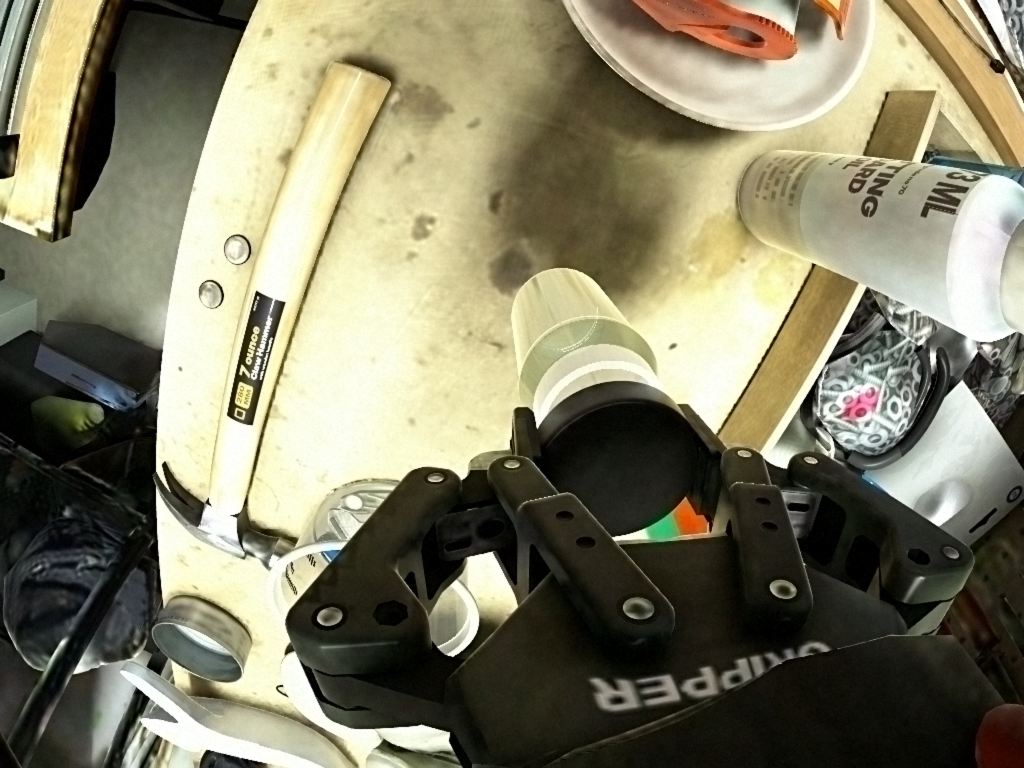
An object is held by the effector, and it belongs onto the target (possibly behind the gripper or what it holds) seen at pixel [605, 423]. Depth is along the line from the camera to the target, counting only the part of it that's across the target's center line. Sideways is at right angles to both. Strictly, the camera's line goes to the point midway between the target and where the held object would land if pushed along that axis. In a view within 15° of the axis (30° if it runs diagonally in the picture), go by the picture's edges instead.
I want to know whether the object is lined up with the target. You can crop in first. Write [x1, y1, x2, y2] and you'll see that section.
[410, 280, 720, 590]
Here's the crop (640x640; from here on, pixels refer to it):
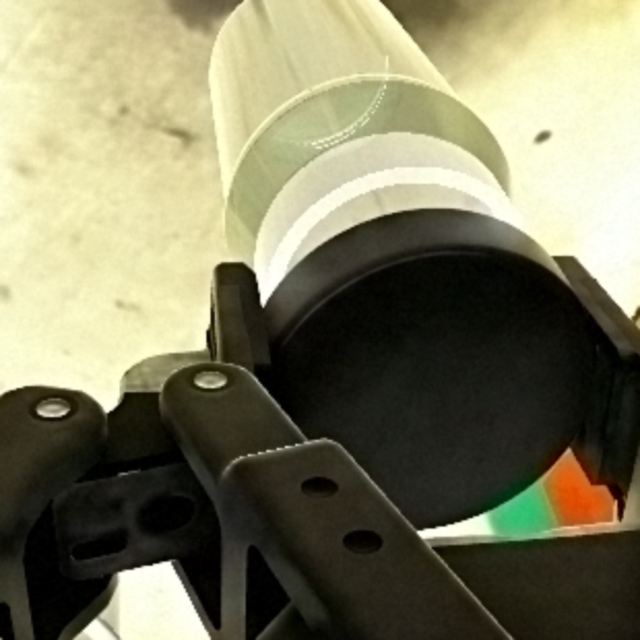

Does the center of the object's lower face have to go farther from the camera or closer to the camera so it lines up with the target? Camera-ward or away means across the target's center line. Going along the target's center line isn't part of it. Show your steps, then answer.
Leading end at (415, 359), target at (403, 296)
Gap along the axis ≈ 0.4 mm
Pushed straight on, it lands at (414, 357)
Its miss has a component of 60.4 px farther from the camera
Scale that way ≈ 5.64 px/mm
Offset = 60.4 / 5.64 = 10.7 mm
=> closer

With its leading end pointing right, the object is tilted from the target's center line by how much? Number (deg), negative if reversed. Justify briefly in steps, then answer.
Leading end at (415, 359)
10 mm back along its center line: (430, 399)
If it were straight, that would be at (430, 399)
The difference has a component of 0.3 px left
At about 7.18 px/mm, that's 0.3 / 7.18 = 0.0 mm
Its tail end leans asin(0.0 / 10) = 0° that way
=> 0
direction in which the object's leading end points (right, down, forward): [-0.05, -0.45, 0.89]
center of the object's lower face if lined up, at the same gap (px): (404, 298)
